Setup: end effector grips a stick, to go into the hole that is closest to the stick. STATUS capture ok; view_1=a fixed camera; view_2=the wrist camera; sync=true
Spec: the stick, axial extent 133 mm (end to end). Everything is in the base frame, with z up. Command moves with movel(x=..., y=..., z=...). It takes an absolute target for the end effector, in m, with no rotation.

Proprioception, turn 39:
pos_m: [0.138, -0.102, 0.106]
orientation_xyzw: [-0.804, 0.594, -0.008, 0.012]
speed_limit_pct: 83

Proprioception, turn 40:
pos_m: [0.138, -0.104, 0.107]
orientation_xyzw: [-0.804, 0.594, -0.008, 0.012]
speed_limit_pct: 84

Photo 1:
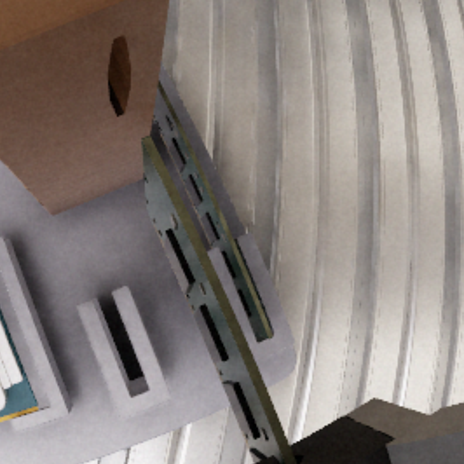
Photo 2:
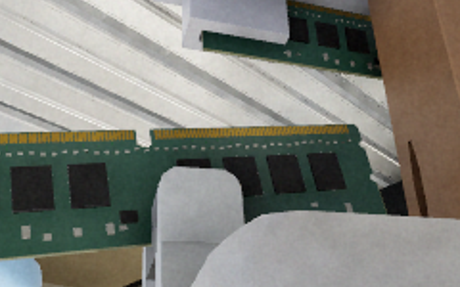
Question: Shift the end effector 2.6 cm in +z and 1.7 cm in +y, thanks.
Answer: movel(x=0.138, y=-0.087, z=0.133)
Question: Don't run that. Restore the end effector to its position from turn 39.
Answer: movel(x=0.138, y=-0.102, z=0.106)
